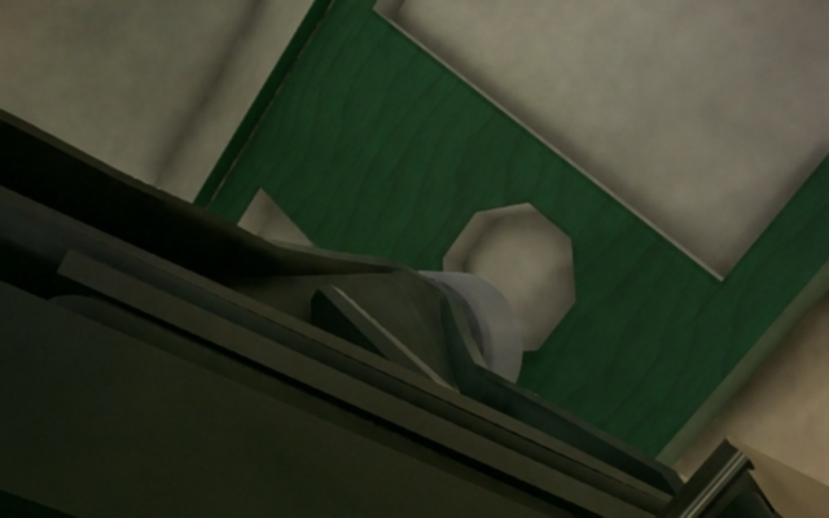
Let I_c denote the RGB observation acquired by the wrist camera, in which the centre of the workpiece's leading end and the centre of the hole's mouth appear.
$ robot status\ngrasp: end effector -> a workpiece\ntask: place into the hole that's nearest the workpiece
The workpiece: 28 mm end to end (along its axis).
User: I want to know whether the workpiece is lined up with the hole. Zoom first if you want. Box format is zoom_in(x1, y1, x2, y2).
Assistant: zoom_in(290, 48, 760, 518)
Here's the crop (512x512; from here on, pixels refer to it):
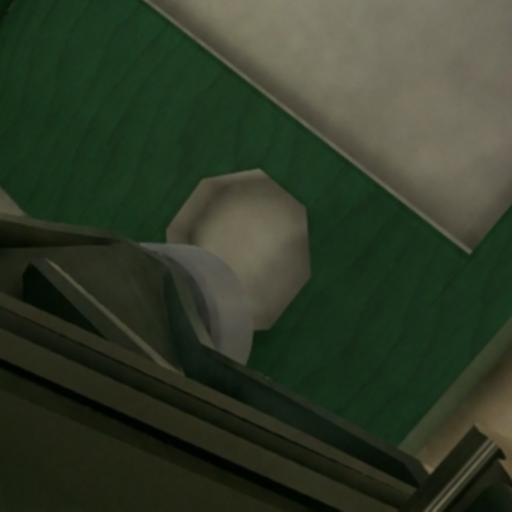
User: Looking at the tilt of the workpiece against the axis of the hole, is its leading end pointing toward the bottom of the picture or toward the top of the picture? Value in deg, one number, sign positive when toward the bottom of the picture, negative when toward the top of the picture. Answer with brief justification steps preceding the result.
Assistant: Leading end at [183, 324]
10 mm back along its center line: [150, 327]
If it were straight, that would be at [149, 322]
The difference has a component of 5.4 px toward the bottom of the picture
At about 6.54 px/mm, that's 5.4 / 6.54 = 0.8 mm
Its rear end leans asin(0.8 / 10) = 5° that way, so its leading end points toward the top of the picture
So: -5
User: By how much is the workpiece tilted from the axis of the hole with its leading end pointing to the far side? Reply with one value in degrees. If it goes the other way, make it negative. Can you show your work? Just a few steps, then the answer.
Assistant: Leading end at [183, 324]
10 mm back along its center line: [150, 327]
If it were straight, that would be at [149, 322]
The difference has a component of 1.6 px to the near side
At about 5.43 px/mm, that's 1.6 / 5.43 = 0.3 mm
Its rear end leans asin(0.3 / 10) = 2° that way, so its leading end points to the far side
So: 2
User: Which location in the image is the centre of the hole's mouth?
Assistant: [232, 251]
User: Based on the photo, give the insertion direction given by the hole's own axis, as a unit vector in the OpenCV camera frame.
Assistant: [0.57, 0.12, 0.81]
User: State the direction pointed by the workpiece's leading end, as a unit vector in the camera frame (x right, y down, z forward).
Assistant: [0.55, 0.04, 0.83]
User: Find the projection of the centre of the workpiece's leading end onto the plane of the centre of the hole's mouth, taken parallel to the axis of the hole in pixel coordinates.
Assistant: [238, 328]
